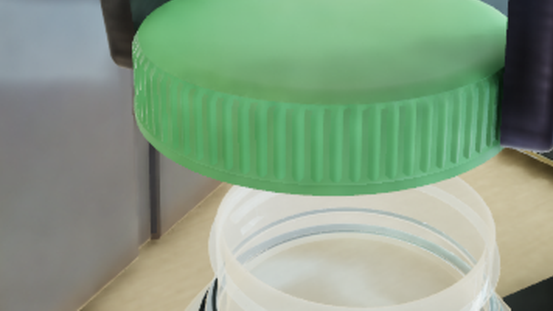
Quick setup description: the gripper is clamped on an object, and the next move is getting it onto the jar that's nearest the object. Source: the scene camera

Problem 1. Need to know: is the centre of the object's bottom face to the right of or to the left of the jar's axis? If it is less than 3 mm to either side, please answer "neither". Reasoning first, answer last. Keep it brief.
Lower end at (327, 93), jar at (354, 214)
Gap along the axis ≈ 23.6 mm
Pushed straight on, it lands at (326, 218)
Its miss has a component of 28.5 px to the left
Scale that way ≈ 5.86 px/mm
Offset = 28.5 / 5.86 = 4.9 mm
Answer: left
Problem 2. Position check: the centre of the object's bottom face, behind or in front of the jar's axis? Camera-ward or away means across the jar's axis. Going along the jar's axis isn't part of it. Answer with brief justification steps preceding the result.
Lower end at (327, 93), jar at (354, 214)
Gap along the axis ≈ 23.6 mm
Pushed straight on, it lands at (326, 218)
Its miss has a component of 5.0 px toward the viewer
Scale that way ≈ 3.45 px/mm
Offset = 5.0 / 3.45 = 1.4 mm
Answer: in front
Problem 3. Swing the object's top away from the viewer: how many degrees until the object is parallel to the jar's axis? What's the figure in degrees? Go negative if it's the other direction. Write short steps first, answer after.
If it were straight, the object would be seen about 64° from end-on
It's seen about 65° from end-on
Its top leans 65 - 64 = 1° away from the viewer, so its lower end points toward the viewer
Answer: -1
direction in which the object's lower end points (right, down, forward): [-0.01, 0.94, 0.34]
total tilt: 1°
